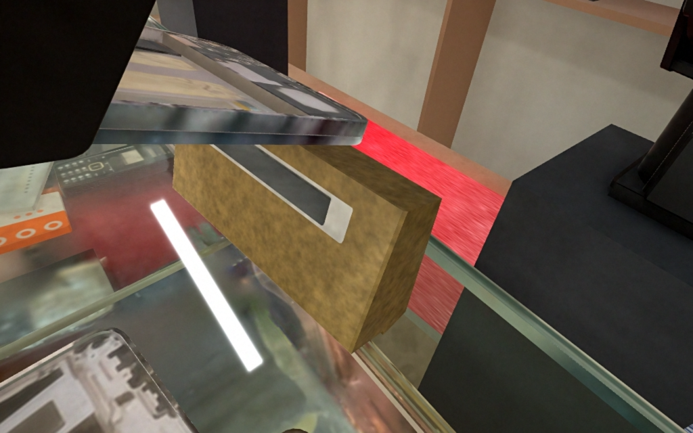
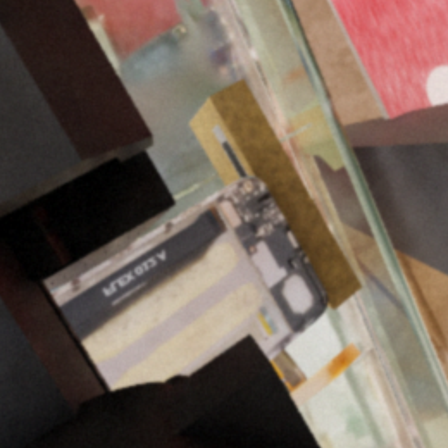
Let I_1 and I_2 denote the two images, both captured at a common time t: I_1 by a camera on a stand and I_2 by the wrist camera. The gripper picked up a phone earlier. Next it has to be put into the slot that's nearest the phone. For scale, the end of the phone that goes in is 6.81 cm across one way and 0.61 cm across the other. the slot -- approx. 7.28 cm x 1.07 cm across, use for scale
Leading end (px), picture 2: [293, 238]
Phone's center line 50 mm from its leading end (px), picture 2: [197, 309]
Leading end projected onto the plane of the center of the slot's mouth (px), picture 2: [302, 231]
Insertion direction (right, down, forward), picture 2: [0.81, -0.51, 0.29]
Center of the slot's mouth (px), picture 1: [257, 162]
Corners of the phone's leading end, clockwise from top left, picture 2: [255, 178], [261, 176], [330, 298], [323, 296]
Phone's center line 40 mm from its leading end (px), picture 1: [152, 68]
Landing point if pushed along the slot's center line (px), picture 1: [303, 89]
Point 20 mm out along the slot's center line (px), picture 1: [206, 169]
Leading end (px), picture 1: [290, 88]

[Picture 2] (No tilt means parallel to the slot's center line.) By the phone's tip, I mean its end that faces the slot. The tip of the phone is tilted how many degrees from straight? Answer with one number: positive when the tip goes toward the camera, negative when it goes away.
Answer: -5°

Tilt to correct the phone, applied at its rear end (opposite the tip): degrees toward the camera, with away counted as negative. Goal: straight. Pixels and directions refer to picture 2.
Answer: -5°
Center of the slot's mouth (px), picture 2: [259, 203]

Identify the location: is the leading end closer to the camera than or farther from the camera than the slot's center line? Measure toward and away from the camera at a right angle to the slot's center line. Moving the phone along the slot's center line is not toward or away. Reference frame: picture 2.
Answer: Closer

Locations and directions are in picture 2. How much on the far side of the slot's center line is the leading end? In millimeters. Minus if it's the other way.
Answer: -27.2
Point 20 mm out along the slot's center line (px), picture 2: [227, 225]
